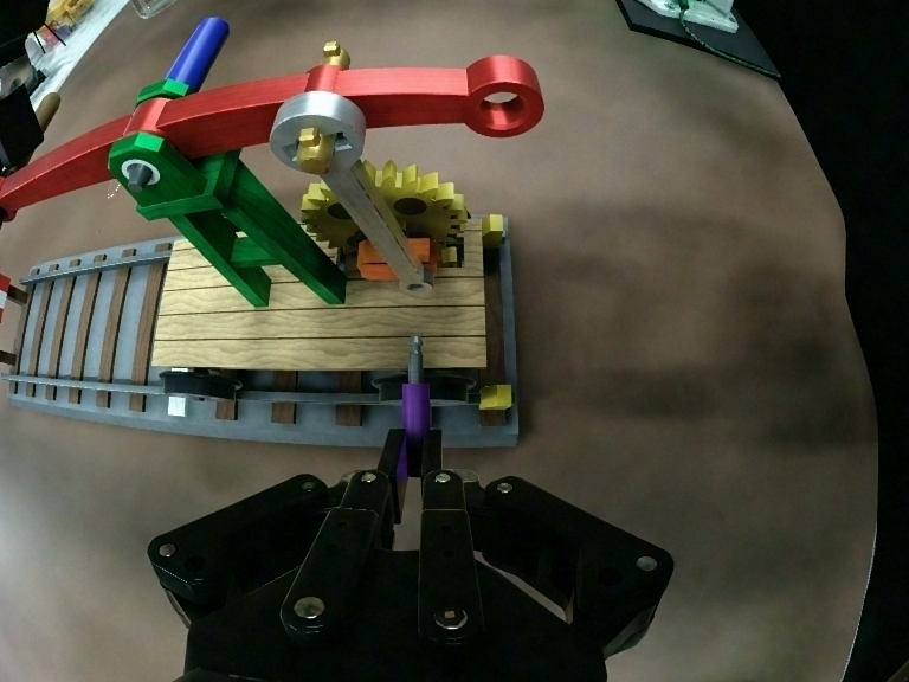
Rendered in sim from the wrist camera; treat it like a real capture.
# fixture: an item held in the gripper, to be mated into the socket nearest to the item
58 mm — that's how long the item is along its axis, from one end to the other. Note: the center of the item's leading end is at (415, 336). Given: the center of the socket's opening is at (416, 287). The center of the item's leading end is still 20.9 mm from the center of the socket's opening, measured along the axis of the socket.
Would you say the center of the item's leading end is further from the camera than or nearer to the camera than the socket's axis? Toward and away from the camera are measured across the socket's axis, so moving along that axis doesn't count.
Further
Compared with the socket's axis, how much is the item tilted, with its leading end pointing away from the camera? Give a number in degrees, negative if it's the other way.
-5.4
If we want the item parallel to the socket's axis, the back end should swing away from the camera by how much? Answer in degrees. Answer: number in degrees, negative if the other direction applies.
-5.4
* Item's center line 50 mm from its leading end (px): (417, 456)
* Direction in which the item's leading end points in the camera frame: [-0.01, -0.99, 0.13]
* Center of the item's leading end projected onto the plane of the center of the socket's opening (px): (416, 289)
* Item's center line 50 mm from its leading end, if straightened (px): (415, 458)
